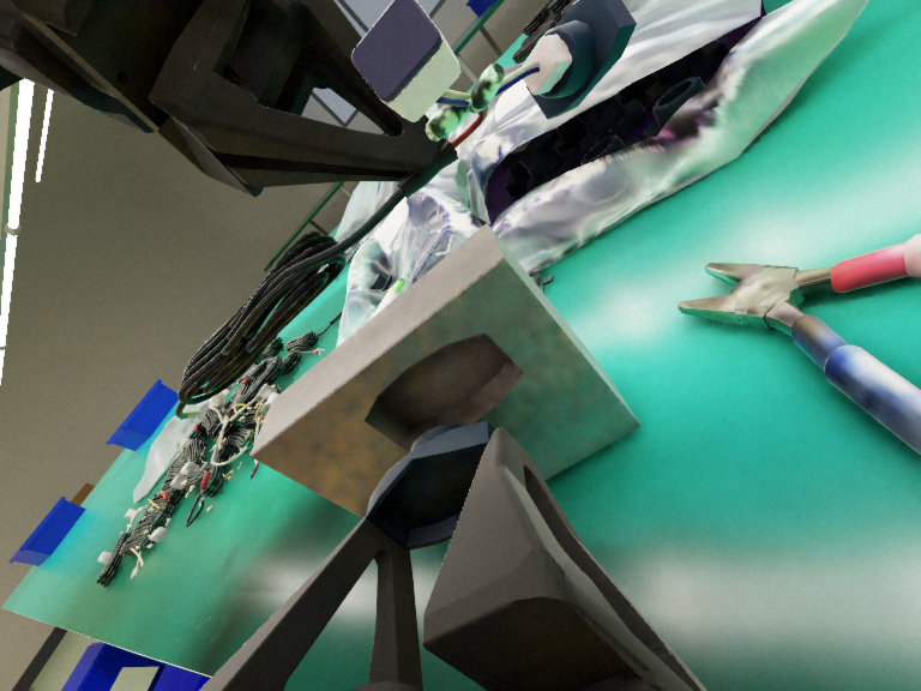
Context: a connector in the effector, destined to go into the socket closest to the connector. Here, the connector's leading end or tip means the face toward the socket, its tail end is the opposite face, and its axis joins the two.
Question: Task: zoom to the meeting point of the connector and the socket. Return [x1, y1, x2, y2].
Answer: [330, 290, 620, 580]
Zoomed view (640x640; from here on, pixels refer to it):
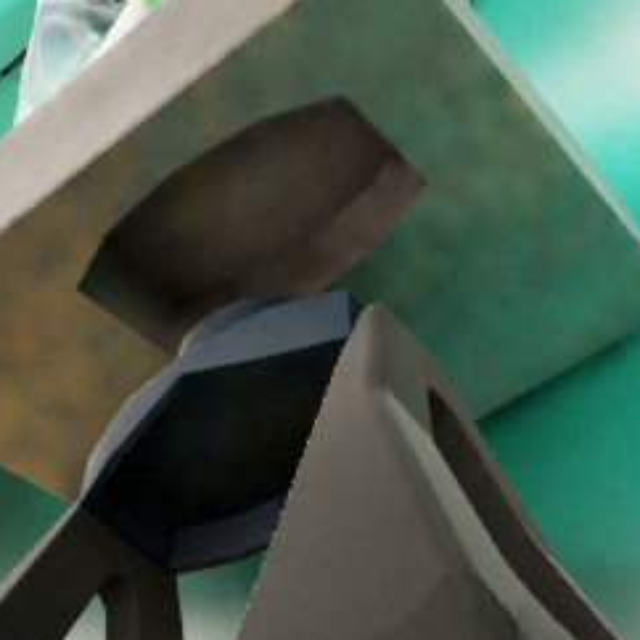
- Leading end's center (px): (257, 353)
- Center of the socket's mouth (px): (248, 236)
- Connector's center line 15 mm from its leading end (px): (253, 421)
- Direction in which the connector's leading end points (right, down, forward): [0.01, -0.45, 0.89]
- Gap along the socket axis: 7.1 mm
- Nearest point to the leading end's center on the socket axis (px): (251, 267)
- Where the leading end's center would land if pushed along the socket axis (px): (254, 321)
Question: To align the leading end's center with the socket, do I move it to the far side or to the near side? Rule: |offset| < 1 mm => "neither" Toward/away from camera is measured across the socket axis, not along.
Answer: Near side
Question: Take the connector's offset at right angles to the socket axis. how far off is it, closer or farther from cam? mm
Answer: farther, 19.0 mm
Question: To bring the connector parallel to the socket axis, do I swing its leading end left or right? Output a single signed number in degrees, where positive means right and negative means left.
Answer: -5.4
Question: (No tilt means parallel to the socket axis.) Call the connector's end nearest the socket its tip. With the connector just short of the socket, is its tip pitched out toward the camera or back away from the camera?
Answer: Back away from the camera
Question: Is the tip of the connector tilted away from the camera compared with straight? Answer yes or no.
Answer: yes
